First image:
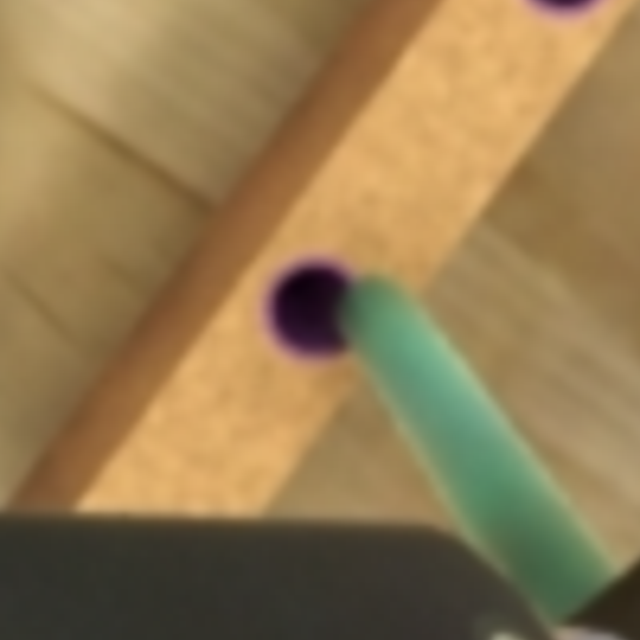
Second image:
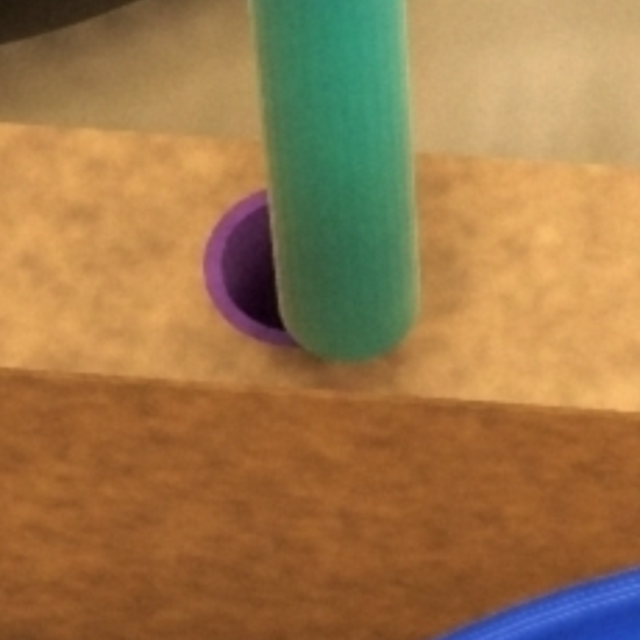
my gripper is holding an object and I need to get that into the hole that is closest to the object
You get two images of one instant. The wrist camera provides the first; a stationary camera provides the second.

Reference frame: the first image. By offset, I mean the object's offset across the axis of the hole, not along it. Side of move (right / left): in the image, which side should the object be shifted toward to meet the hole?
Left
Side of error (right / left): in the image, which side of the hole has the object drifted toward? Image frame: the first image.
Right
